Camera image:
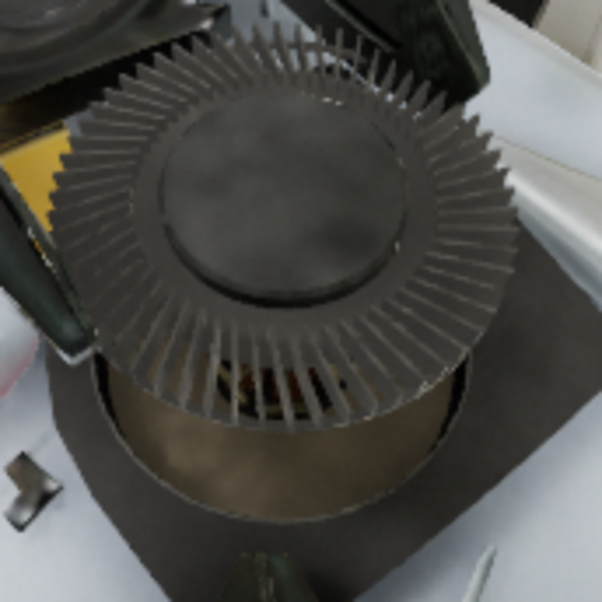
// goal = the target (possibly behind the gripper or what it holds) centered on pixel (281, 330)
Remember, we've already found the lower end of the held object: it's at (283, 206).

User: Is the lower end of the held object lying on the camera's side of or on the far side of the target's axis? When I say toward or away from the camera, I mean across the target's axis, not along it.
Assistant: Far side
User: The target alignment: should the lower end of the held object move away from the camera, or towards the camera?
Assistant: Towards
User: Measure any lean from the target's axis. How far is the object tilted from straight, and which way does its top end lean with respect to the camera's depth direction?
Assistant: 1.9 degrees, top end toward the camera
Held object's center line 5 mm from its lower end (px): (284, 184)
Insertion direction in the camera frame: [0.06, 0.41, 0.91]
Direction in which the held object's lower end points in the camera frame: [0.06, 0.38, 0.92]
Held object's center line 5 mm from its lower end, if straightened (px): (284, 183)
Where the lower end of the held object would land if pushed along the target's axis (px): (281, 309)
